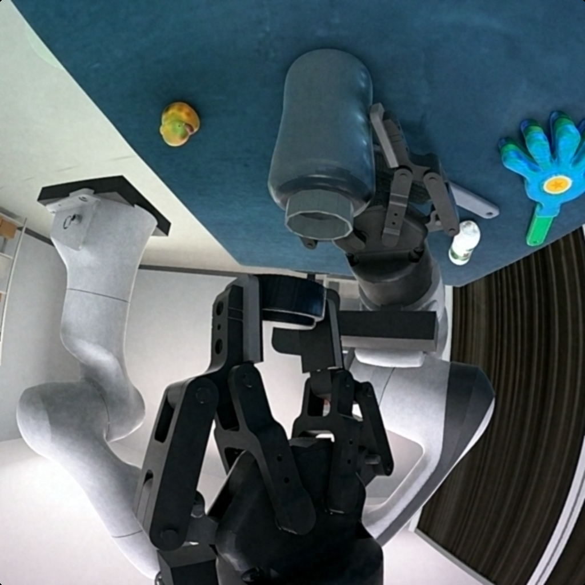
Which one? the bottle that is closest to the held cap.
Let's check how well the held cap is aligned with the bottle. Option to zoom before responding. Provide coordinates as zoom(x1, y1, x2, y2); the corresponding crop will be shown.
zoom(190, 180, 380, 370)
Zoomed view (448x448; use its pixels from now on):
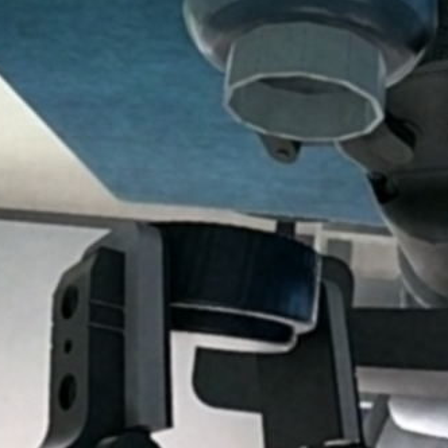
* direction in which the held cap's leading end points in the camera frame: [0.12, -0.97, 0.20]
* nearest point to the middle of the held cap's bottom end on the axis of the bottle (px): (287, 252)
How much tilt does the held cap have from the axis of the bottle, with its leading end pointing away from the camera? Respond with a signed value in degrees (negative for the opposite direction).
1
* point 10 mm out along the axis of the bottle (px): (297, 152)
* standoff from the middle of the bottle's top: 32 mm
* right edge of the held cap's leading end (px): (320, 258)
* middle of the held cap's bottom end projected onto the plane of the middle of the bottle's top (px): (240, 106)
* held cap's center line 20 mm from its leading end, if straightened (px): (210, 341)
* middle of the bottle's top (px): (301, 110)
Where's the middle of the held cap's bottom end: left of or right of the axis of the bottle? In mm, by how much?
left, 14 mm
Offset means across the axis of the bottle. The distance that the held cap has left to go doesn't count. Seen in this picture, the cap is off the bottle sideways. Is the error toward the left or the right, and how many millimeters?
Toward the left, 14 mm
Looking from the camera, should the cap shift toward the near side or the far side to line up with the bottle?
Near side
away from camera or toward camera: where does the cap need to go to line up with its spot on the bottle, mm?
toward camera, 2 mm
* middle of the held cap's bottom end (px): (222, 246)
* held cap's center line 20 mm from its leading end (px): (209, 341)
